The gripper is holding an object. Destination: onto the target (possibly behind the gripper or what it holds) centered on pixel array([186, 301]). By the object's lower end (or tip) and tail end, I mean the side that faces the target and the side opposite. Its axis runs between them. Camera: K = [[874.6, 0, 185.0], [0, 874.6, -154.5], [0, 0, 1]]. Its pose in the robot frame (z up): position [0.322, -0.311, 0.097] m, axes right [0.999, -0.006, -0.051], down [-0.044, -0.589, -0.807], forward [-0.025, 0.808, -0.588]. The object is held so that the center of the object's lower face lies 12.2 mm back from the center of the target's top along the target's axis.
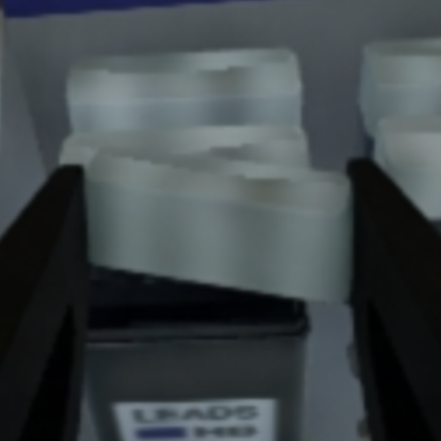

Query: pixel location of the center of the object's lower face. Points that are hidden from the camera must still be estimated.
(217, 262)

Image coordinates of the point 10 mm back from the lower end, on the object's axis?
(214, 189)

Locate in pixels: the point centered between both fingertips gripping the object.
(215, 200)

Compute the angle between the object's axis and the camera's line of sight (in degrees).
52°

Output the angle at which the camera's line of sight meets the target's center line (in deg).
27°

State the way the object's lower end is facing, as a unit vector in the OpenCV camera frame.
[0.04, 0.97, 0.22]

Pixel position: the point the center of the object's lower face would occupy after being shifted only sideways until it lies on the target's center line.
(181, 251)

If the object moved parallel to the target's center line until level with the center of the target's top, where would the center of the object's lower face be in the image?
(220, 312)

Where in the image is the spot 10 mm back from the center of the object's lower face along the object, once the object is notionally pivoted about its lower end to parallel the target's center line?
(214, 216)

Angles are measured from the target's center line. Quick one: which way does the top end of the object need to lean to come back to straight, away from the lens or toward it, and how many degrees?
Toward the lens, 23°

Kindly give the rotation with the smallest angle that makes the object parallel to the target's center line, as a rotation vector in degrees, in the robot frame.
[23, 0, 0]

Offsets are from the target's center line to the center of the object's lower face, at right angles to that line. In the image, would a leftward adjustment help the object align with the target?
Yes

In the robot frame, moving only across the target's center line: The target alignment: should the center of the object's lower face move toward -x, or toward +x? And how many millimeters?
-x, 4.4 mm

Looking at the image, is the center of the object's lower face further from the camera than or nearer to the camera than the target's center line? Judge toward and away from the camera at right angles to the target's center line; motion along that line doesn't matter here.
nearer

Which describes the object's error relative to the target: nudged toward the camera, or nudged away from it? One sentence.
It's nudged toward the camera.

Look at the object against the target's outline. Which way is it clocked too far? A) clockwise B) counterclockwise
A

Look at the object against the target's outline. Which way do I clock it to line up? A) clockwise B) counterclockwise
B

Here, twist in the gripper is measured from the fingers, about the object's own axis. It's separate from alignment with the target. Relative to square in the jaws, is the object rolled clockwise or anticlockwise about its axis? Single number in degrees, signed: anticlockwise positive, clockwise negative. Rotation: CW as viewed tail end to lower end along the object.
-15
